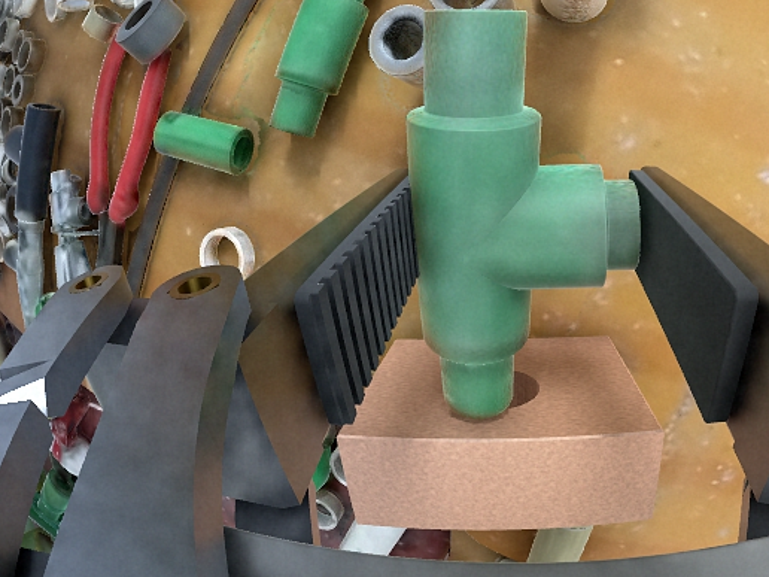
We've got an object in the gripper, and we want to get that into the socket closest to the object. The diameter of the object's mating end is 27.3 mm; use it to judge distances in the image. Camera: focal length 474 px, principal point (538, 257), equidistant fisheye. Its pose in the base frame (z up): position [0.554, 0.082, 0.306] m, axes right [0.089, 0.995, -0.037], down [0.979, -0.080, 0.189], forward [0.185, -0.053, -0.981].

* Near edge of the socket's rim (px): (495, 410)
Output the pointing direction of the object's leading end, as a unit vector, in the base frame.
[0.93, -0.14, -0.33]
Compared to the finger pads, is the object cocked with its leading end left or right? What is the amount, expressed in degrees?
2 degrees left
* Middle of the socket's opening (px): (493, 387)
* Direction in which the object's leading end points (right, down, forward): [-0.04, 0.86, 0.50]
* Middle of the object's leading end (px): (478, 394)
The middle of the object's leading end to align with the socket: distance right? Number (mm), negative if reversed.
4.6
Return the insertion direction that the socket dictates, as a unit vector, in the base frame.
[1.00, -0.09, 0.00]
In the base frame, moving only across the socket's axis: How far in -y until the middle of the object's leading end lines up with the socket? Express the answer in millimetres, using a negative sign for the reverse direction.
-2.2
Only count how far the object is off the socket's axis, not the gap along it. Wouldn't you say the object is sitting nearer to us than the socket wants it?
Yes
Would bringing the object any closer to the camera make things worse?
Yes
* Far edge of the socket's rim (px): (491, 369)
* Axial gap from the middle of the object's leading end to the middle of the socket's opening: 5.6 mm
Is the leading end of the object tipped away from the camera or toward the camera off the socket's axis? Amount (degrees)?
20 degrees away
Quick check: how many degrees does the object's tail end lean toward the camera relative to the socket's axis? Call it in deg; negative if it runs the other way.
20
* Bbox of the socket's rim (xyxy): [446, 368, 539, 410]
